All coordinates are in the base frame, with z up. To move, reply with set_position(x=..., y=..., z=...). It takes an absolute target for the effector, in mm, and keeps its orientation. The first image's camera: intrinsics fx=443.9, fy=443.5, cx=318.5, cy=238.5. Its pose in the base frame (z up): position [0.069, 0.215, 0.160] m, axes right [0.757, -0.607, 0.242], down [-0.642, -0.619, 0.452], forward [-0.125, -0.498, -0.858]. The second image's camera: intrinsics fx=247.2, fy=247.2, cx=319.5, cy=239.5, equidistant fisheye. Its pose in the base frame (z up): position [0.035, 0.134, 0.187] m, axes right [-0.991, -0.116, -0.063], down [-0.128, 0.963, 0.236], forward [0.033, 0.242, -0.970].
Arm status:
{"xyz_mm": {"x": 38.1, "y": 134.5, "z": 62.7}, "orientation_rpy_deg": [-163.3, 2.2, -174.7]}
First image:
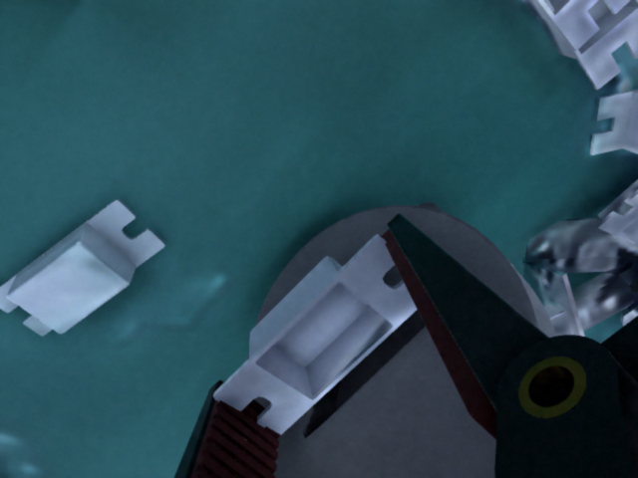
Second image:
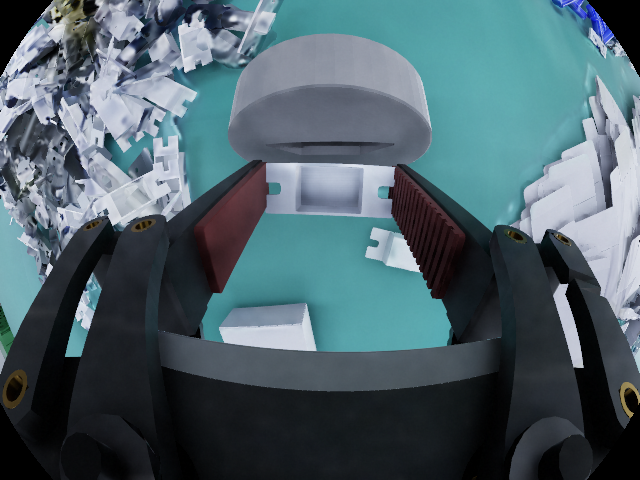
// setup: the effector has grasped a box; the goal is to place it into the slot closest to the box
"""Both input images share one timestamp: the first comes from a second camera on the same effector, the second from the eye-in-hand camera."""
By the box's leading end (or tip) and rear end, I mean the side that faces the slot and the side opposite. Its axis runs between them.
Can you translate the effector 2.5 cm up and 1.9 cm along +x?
set_position(x=57.1, y=134.5, z=87.7)
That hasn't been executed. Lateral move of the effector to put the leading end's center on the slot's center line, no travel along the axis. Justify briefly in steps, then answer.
Now at {"x": 38.1, "y": 134.5, "z": 62.7}
Move by {"x": 0.1, "y": 0.6, "z": -1.7}
x: 38.1 + 0.1 = 38.2
y: 134.5 + 0.6 = 135.1
z: 62.7 - 1.7 = 61.0
Answer: set_position(x=38.2, y=135.1, z=61.0)
